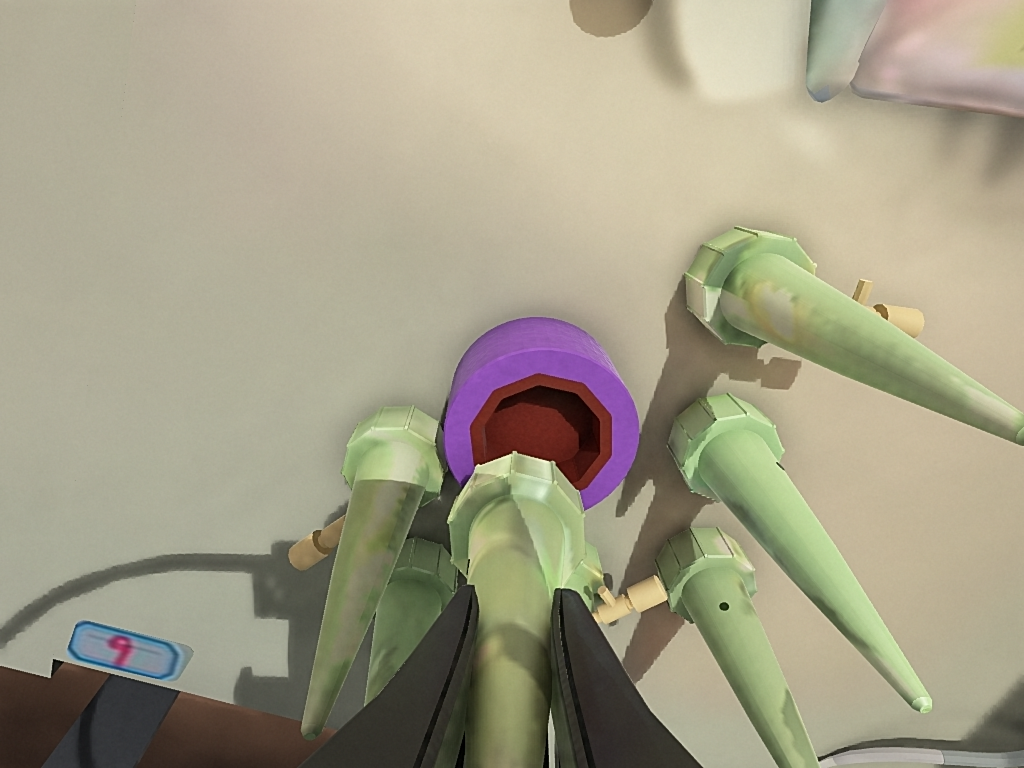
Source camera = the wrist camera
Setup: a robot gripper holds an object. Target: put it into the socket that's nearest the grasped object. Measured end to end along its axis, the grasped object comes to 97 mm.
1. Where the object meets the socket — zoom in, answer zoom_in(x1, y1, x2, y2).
zoom_in(190, 178, 780, 768)
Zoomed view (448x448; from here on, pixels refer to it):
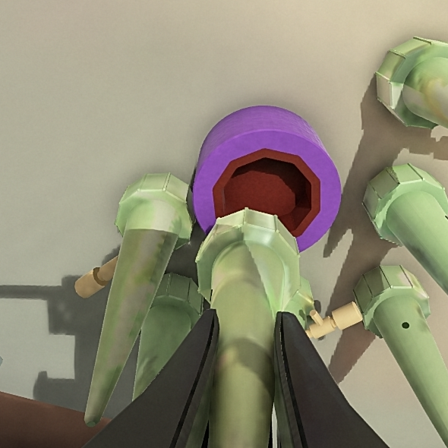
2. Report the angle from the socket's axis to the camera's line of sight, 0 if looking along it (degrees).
29
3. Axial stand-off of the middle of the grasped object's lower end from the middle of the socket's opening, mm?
16.6 mm
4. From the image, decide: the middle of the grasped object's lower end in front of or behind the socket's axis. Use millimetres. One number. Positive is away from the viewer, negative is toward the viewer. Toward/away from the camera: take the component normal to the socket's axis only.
10.3
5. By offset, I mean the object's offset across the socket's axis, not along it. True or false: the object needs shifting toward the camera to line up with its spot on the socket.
True
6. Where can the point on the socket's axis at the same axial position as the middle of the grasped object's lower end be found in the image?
(271,225)
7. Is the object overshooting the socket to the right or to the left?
left
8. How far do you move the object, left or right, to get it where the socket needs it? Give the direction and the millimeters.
8.1 mm right
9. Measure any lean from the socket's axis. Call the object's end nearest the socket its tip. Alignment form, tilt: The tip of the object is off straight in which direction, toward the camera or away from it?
The tip is off straight by 14° away from the camera.
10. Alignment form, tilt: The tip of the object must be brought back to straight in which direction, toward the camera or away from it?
The tip must be brought back 14° toward the camera.
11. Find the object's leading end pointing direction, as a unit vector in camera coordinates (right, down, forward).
[0.03, -0.16, 0.99]
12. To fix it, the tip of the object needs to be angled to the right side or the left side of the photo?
It needs to be angled to the left side.
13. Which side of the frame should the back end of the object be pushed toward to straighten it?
Right
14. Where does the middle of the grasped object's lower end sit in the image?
(249,254)
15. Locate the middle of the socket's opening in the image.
(267,200)
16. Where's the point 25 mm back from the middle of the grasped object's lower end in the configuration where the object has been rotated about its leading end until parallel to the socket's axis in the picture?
(253,309)
